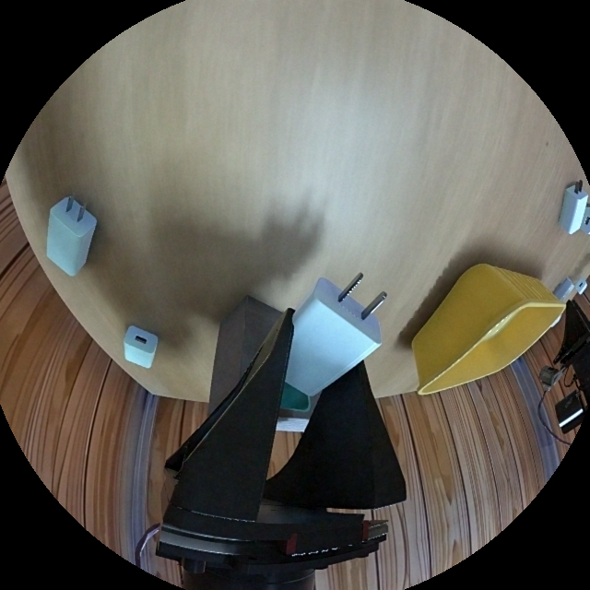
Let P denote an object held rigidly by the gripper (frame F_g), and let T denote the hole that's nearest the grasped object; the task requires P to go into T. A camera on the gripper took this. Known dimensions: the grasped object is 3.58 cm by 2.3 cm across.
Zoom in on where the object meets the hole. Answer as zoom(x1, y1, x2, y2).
zoom(180, 180, 450, 450)
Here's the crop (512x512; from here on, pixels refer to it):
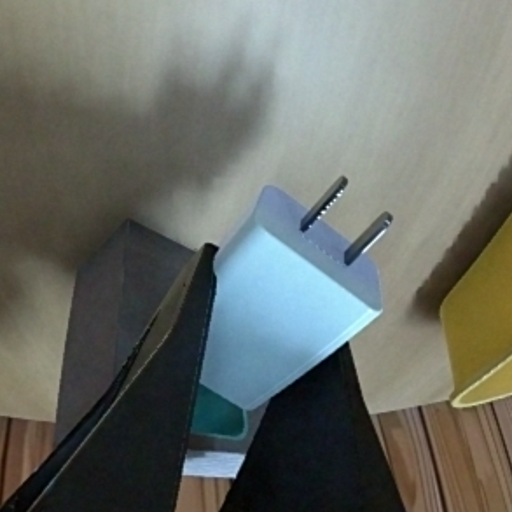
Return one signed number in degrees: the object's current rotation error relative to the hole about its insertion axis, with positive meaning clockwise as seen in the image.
26.6
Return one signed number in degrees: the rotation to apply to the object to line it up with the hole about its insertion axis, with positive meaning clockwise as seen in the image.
-26.6
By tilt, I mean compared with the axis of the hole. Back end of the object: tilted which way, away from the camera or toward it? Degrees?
Toward the camera, 3.5°
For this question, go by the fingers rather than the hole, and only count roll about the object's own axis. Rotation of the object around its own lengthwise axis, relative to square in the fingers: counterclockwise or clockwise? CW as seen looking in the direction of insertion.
Clockwise
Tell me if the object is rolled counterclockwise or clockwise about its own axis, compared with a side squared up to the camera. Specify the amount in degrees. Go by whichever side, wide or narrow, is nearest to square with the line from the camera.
Counterclockwise, 18.6°
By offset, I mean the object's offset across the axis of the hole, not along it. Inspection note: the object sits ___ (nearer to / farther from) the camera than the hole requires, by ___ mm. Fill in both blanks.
Nearer to, 12.9 mm
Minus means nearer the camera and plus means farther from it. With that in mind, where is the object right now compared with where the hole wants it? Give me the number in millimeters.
-12.9 mm
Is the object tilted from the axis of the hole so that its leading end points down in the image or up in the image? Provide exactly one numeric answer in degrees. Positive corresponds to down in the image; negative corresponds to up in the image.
10.2
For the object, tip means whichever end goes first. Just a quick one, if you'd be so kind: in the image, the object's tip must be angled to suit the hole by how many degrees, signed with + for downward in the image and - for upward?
-10.2°
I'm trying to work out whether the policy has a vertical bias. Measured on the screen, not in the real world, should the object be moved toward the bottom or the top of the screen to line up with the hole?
Bottom
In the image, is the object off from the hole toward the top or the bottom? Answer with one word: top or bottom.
top
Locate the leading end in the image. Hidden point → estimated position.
(212, 354)
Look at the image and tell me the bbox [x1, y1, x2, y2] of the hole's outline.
[146, 339, 245, 437]
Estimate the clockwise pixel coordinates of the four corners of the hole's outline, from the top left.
(148, 339), (238, 367), (245, 437), (146, 422)
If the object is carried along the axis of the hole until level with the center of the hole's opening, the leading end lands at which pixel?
(161, 381)
